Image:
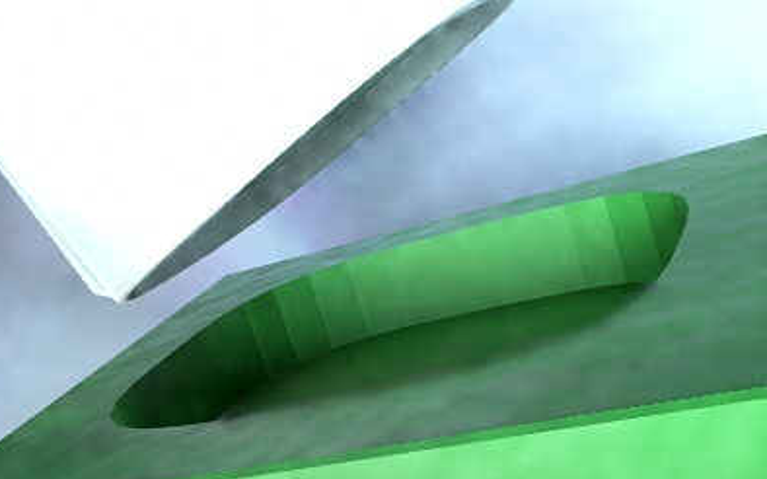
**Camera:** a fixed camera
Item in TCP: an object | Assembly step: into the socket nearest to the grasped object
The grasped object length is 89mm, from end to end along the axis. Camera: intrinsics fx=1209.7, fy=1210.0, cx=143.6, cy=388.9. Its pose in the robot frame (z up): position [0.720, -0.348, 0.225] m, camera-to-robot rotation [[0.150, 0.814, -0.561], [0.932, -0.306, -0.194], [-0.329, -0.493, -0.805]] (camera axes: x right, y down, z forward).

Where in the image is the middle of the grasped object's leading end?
[326, 145]

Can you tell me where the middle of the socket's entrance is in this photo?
[394, 302]

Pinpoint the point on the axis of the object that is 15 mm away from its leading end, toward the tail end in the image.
[267, 70]

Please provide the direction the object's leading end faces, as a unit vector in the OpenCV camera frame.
[0.62, 0.79, -0.02]

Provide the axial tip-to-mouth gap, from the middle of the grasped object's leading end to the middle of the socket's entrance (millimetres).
21.9

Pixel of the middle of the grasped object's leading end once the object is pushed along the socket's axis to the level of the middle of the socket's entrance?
[369, 275]

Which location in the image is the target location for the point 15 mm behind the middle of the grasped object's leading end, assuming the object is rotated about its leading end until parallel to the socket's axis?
[296, 51]

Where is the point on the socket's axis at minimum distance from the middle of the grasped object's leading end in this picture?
[347, 154]

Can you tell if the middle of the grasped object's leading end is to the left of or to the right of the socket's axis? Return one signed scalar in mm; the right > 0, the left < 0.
-2.3

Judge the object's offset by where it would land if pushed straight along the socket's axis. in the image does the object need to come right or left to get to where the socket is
right

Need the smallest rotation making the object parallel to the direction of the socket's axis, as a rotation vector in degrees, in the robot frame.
[-15, 10, -13]

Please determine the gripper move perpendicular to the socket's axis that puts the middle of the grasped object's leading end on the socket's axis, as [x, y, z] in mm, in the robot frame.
[17.5, 2.0, 15.6]

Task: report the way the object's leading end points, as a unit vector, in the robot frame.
[0.74, 0.34, -0.58]

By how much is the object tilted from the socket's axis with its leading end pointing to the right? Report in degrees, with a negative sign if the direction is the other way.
20.0

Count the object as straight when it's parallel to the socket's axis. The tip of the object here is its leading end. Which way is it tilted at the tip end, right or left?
right

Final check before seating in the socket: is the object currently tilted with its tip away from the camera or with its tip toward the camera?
It is tilted with its tip 10.0° toward the camera.

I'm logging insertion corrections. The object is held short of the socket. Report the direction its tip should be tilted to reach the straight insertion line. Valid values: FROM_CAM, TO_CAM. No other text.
FROM_CAM

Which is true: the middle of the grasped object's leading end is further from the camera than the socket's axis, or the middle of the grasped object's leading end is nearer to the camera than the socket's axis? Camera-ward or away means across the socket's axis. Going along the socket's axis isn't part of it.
further

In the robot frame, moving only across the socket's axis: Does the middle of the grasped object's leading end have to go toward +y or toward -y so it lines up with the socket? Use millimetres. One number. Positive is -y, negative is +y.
-2.0

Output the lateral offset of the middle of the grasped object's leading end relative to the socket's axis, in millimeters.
23.5
